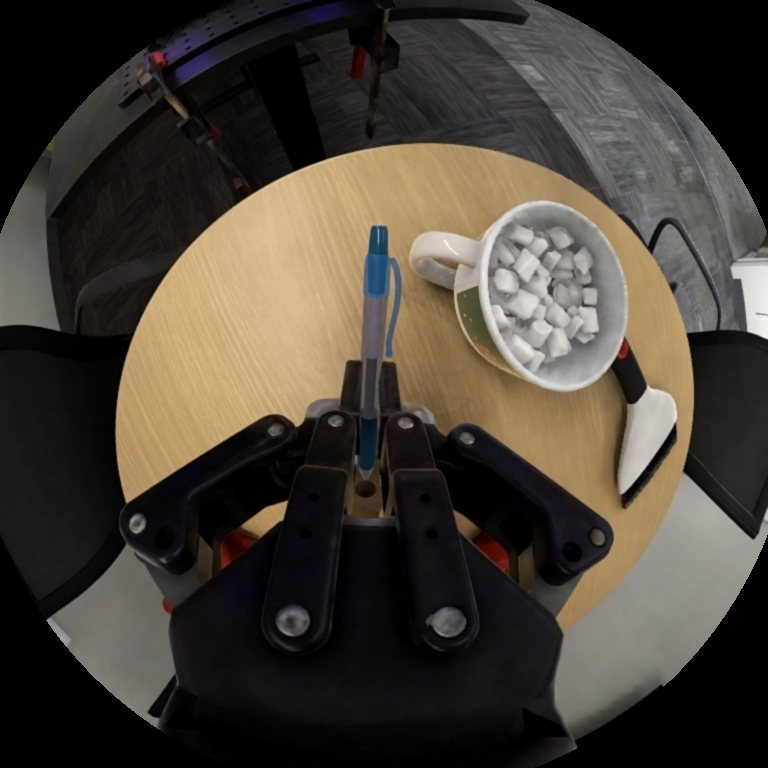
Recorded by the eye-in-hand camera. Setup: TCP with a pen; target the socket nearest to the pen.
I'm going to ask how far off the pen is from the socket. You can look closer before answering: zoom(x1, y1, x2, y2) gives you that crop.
zoom(330, 410, 430, 510)
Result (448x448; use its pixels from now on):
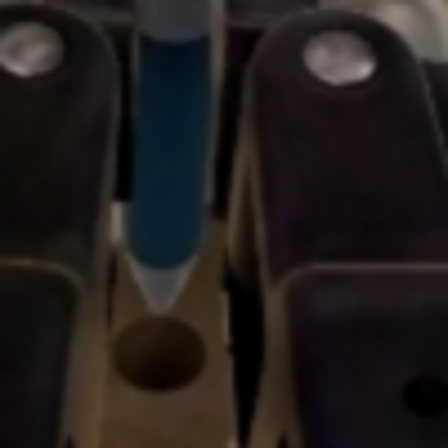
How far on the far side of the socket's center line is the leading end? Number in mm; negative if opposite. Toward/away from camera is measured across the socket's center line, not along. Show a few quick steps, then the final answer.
Leading end at (159, 309), socket at (158, 353)
Gap along the axis ≈ 1.0 mm
Pushed straight in, it lands at (159, 314)
Its miss has a component of 39.5 px further from the camera
Scale that way ≈ 5.84 px/mm
Offset = 39.5 / 5.84 = 6.8 mm
So: 6.8
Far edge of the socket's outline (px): (160, 316)
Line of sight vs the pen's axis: 37°
